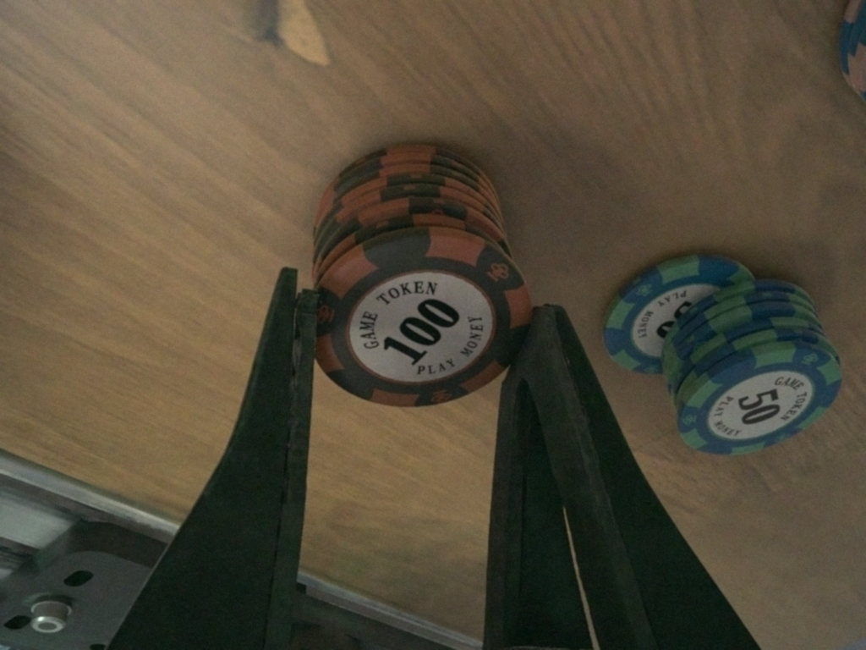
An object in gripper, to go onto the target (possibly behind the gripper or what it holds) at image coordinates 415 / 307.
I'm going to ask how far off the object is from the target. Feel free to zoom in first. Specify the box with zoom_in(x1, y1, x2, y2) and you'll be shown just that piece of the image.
zoom_in(220, 60, 660, 500)
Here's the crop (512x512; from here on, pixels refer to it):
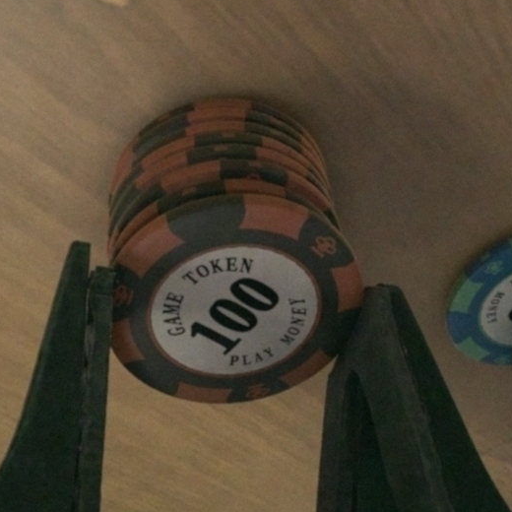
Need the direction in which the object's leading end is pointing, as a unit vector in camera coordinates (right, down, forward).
[-0.13, -0.65, 0.75]
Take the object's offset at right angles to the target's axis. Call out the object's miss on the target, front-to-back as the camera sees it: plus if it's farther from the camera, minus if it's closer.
-6 mm
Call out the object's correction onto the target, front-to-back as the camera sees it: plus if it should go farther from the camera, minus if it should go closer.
+6 mm
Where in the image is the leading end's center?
[232, 301]
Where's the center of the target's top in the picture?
[227, 287]
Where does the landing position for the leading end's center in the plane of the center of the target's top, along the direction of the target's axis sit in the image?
[226, 258]
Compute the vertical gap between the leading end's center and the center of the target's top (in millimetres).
10 mm
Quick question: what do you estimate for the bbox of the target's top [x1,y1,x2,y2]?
[107, 191, 345, 367]
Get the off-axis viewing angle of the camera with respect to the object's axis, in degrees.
41°
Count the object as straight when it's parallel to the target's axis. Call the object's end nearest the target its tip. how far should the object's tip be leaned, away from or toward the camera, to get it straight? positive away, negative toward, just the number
-4°
